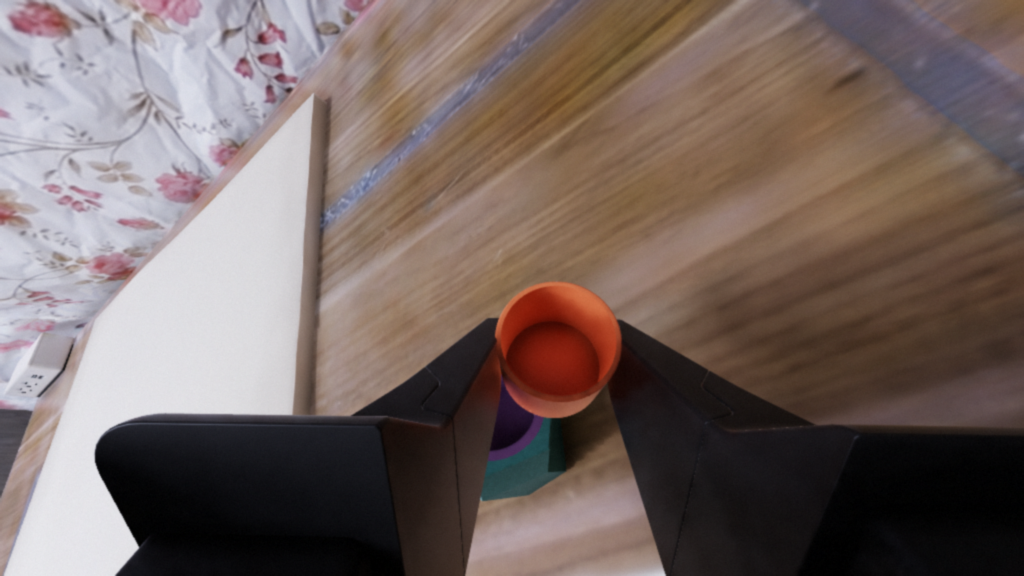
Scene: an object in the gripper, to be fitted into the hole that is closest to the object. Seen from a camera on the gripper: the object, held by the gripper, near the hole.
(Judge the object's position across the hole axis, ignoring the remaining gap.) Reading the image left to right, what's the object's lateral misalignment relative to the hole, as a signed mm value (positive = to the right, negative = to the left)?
+19.9 mm
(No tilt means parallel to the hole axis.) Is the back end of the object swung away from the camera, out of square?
No
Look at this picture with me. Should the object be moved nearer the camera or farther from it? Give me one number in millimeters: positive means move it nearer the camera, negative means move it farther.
-6.6 mm
